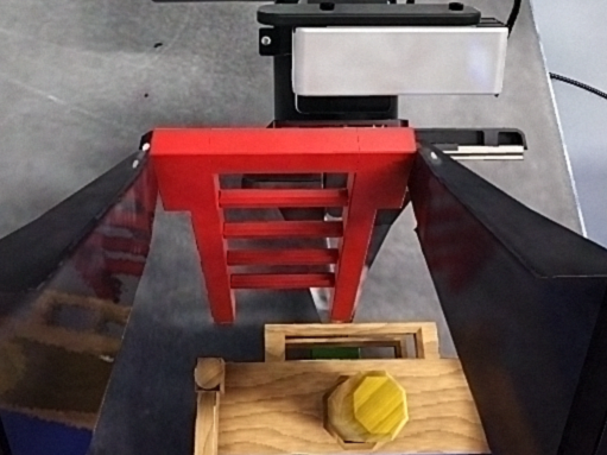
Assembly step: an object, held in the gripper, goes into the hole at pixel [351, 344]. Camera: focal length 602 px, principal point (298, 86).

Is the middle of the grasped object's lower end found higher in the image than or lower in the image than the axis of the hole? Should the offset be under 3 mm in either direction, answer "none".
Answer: higher
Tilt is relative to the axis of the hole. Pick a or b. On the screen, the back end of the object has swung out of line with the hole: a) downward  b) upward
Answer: b
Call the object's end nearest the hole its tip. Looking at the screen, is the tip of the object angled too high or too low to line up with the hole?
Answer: Too low
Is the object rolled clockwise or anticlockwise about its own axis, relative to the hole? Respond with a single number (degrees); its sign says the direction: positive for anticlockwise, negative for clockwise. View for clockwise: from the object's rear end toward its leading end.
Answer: 0
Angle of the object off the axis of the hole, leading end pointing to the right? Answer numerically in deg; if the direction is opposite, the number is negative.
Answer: 0
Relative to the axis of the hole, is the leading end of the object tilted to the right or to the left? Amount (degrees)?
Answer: 0 degrees
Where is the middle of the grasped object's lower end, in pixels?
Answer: (282, 316)
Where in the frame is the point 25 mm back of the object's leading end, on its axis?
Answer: (282, 286)
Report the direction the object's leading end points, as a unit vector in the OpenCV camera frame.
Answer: [-0.02, 0.67, 0.74]
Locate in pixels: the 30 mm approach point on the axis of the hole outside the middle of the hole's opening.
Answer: (362, 331)
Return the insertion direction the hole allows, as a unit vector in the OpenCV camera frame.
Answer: [-0.03, 0.50, 0.87]
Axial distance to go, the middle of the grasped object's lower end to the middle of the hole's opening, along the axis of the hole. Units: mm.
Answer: Unclear when looking along the axis: about 5 to 30 mm. A side view would settle it.
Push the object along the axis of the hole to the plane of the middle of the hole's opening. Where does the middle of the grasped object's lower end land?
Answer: (282, 321)
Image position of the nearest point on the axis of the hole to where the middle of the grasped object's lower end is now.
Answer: (355, 340)
